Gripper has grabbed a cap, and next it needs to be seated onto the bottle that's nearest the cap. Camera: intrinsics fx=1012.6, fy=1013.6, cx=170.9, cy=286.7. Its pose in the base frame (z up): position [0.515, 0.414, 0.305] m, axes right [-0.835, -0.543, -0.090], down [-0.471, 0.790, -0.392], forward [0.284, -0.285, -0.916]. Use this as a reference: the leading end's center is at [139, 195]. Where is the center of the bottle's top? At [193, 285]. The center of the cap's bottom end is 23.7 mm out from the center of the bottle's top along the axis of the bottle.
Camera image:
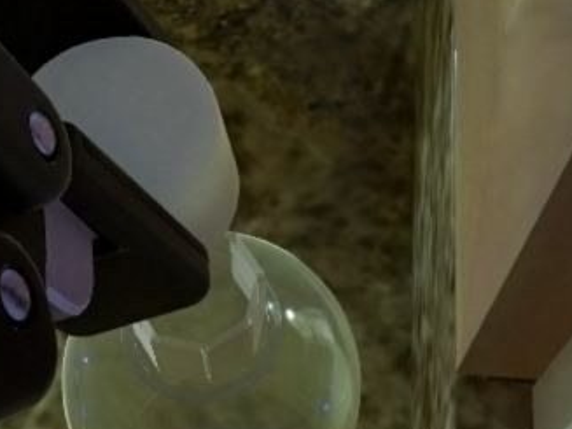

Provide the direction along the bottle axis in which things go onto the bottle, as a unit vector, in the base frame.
[0.00, 0.00, -1.00]

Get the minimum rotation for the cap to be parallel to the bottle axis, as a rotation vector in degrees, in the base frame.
[3, -5, 0]

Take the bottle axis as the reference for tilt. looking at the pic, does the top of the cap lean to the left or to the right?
left

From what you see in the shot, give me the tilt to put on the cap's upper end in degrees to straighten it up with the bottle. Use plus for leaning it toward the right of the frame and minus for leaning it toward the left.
5.5°

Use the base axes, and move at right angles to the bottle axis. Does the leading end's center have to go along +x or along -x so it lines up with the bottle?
-x

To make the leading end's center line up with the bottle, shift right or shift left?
right

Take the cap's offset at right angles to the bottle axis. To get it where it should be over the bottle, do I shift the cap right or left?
right

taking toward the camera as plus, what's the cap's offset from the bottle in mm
-4.8 mm

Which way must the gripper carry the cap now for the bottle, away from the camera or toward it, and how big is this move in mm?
Toward the camera, 4.8 mm.

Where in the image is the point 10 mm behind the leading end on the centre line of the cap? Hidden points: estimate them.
[122, 158]

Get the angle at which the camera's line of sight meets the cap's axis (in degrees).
30.9

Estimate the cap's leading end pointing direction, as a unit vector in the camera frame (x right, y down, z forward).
[0.19, 0.39, 0.90]

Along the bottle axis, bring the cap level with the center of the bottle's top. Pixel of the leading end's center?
[157, 265]

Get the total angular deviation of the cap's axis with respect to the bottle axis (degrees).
5.6
